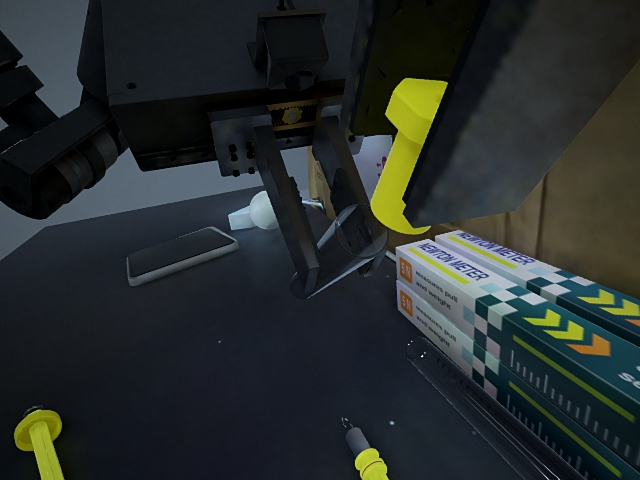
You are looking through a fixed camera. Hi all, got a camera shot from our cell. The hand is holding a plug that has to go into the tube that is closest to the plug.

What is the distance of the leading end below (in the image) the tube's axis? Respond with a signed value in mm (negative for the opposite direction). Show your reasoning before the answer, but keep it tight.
Leading end at (400, 212), tube at (362, 230)
Gap along the axis ≈ 28.3 mm
Pushed straight in, it lands at (366, 240)
Its miss has a component of 9.6 px down in the image
Scale that way ≈ 2.96 px/mm
Offset = 9.6 / 2.96 = 3.2 mm
Answer: 3.2

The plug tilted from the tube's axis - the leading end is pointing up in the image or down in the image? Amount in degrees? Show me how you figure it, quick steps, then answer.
Leading end at (400, 212)
10 mm back along its center line: (416, 180)
If it were straight, that would be at (418, 198)
The difference has a component of 20.6 px up in the image
At about 4.12 px/mm, that's 20.6 / 4.12 = 5.0 mm
Its back end leans asin(5.0 / 10) = 30° that way, so its leading end points down in the image
Answer: Down, 30 degrees

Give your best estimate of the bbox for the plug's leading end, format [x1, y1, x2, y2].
[369, 192, 431, 235]

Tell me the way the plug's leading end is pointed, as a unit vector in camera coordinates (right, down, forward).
[-0.21, 0.69, 0.69]
